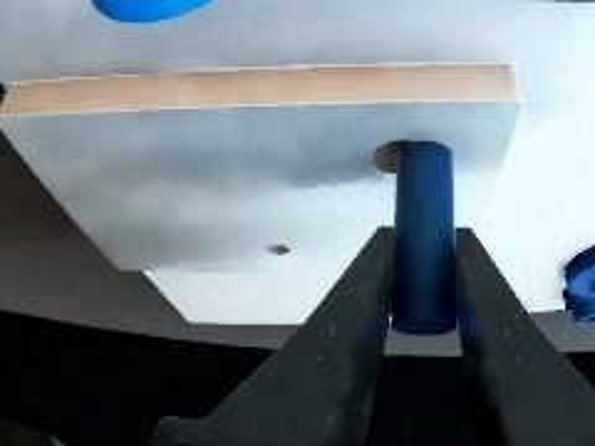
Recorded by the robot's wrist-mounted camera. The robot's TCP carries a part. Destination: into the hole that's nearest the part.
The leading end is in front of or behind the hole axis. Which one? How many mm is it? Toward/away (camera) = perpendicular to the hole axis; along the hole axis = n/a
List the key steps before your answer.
Leading end at (424, 155), hole at (401, 158)
Gap along the axis ≈ 1.1 mm
Pushed straight in, it lands at (424, 152)
Its miss has a component of 3.7 px toward the viewer
Scale that way ≈ 2.02 px/mm
Offset = 3.7 / 2.02 = 1.8 mm
Final answer: In front, 1.8 mm

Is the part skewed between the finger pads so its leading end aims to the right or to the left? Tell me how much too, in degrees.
Left, 1°

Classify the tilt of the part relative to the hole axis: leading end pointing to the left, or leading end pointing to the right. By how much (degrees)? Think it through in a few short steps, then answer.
Leading end at (424, 155)
30 mm back along its center line: (424, 255)
If it were straight, that would be at (434, 253)
The difference has a component of 10.2 px to the left
At about 3.99 px/mm, that's 10.2 / 3.99 = 2.6 mm
Its back end leans asin(2.6 / 30) = 5° that way, so its leading end points to the right
Final answer: Right, 5°
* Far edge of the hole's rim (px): (403, 174)
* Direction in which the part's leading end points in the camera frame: [0.03, -0.83, 0.56]
